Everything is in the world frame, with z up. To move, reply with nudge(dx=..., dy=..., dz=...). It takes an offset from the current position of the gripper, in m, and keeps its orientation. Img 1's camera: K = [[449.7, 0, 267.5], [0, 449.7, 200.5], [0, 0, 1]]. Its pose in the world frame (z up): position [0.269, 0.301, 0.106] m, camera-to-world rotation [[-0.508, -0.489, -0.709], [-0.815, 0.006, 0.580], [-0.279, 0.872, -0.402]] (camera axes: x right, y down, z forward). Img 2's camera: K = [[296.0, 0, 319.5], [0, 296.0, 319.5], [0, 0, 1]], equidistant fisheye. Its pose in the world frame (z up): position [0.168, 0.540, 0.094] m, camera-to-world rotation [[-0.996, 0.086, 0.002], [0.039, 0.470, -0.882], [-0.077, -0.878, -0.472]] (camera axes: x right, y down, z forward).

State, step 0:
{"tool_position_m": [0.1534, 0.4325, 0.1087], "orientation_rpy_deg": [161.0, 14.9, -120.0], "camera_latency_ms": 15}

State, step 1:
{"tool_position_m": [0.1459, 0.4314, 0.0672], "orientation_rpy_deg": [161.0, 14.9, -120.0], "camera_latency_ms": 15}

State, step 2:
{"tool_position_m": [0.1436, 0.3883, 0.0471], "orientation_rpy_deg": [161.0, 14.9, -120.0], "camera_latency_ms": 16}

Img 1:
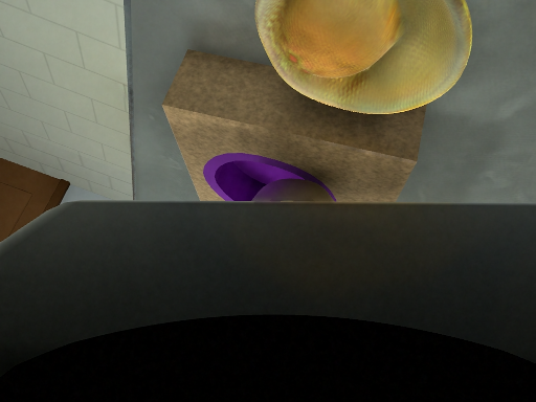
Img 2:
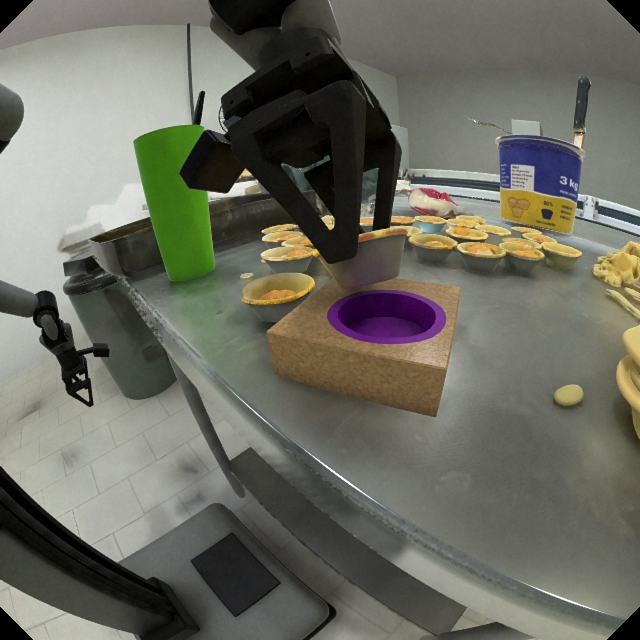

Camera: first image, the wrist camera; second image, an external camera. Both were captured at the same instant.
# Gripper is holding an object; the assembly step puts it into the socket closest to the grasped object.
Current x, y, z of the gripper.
[0.1436, 0.3883, 0.0471]
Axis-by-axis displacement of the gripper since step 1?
[-0.0023, -0.0431, -0.0201]
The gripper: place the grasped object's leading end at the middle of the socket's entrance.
nudge(dx=-0.0047, dy=0.0172, dz=-0.0091)
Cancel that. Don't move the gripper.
nudge(dx=0.0000, dy=0.0000, dz=0.0000)
